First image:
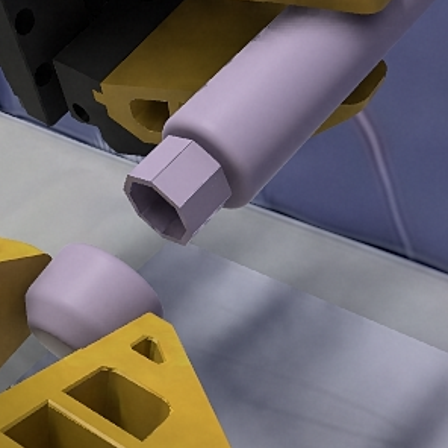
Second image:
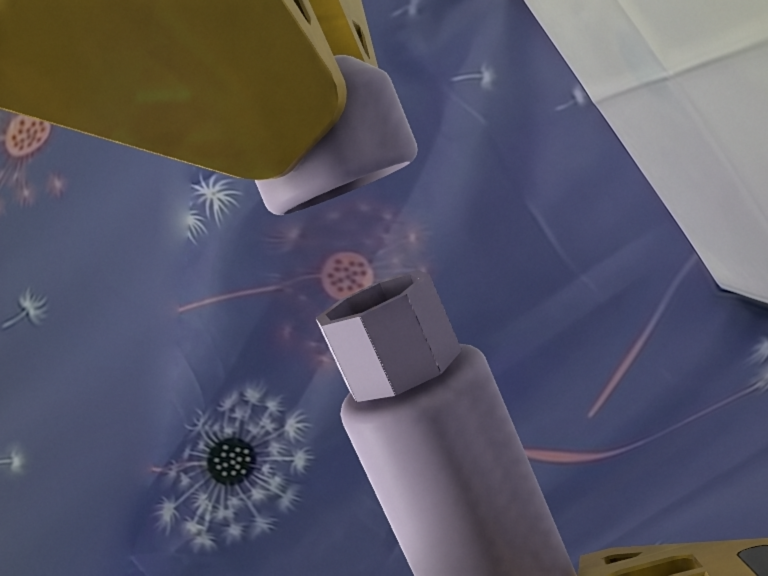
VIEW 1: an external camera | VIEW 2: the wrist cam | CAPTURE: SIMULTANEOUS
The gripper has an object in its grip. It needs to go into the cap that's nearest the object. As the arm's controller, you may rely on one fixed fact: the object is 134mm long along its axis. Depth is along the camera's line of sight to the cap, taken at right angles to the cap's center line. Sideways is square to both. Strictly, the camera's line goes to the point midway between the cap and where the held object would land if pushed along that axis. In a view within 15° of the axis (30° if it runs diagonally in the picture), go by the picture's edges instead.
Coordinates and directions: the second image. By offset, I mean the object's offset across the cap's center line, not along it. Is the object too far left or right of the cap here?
left
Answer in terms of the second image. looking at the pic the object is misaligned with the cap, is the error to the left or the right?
to the left
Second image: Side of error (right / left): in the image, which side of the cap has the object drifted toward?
Left
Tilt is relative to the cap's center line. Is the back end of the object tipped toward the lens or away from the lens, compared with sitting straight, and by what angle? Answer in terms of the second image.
Away from the lens, 7°
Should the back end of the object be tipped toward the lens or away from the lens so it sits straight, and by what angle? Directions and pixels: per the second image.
Toward the lens, 7°
